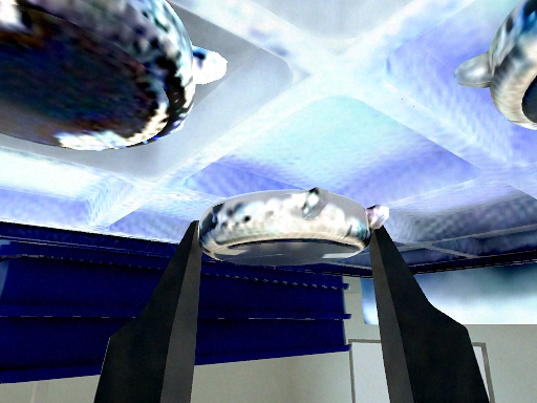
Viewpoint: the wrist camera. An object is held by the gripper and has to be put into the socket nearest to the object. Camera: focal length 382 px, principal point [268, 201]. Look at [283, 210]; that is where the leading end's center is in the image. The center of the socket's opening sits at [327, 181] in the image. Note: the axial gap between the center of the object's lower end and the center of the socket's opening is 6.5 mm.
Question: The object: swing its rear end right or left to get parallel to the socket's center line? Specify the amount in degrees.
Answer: Left, 1°
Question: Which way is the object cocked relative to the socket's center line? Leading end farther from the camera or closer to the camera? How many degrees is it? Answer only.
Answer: 0°
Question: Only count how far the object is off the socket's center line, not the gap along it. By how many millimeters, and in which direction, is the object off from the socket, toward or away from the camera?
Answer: 4 mm away from the camera
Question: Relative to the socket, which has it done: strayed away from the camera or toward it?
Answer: away
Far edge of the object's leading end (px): [287, 228]
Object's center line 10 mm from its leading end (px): [284, 246]
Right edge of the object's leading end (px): [361, 206]
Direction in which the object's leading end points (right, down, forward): [-0.02, -0.95, 0.31]
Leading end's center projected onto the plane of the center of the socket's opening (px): [282, 188]
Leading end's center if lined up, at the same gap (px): [328, 204]
